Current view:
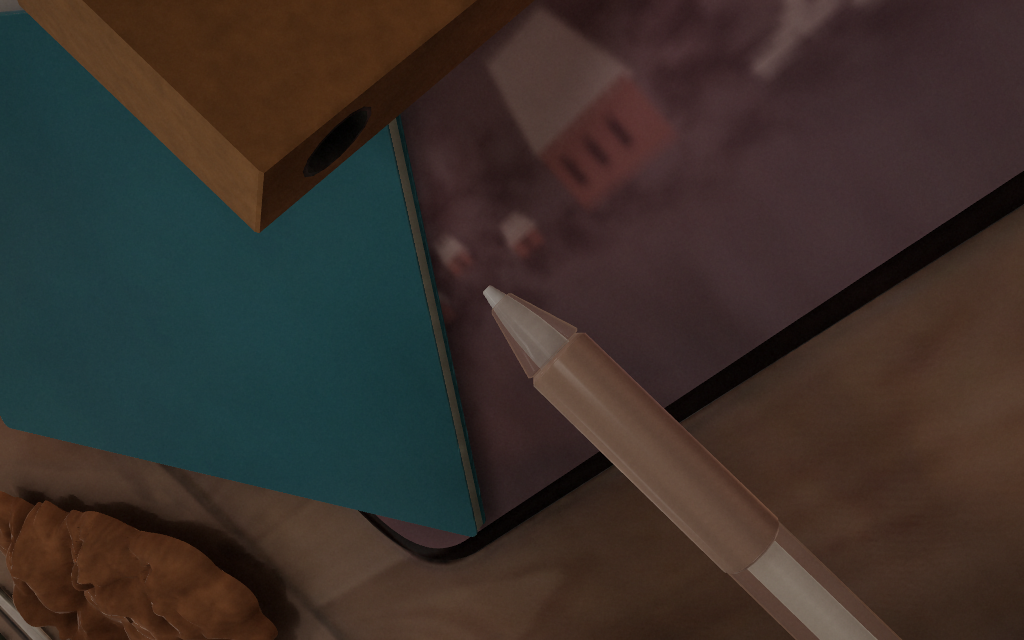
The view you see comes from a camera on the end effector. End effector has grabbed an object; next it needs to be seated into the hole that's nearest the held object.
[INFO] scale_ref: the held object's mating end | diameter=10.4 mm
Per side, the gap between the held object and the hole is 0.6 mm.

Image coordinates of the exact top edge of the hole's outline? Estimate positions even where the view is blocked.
(367, 111)
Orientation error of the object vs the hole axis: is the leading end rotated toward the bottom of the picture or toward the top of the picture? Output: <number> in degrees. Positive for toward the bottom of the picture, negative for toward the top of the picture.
0
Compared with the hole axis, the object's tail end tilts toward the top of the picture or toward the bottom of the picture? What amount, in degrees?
0°
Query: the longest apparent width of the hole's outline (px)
84 px
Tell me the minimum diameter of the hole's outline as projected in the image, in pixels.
21 px
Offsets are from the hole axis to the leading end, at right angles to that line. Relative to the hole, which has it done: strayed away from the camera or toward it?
away
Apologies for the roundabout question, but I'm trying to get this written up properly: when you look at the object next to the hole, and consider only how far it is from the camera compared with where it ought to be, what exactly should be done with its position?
Move it closer to the camera
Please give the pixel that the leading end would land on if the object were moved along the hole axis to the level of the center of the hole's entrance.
(340, 147)
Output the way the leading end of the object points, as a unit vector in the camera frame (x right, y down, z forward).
[-0.72, -0.69, 0.08]
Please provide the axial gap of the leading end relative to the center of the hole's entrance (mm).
28.5 mm
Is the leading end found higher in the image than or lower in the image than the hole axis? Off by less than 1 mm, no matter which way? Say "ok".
ok
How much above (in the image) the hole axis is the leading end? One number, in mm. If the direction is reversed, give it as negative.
-0.3
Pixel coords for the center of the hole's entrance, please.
(337, 142)
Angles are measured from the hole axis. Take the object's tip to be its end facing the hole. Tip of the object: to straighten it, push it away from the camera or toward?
Toward
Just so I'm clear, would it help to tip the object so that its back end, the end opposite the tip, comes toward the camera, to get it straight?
No
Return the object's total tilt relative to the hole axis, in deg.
6°
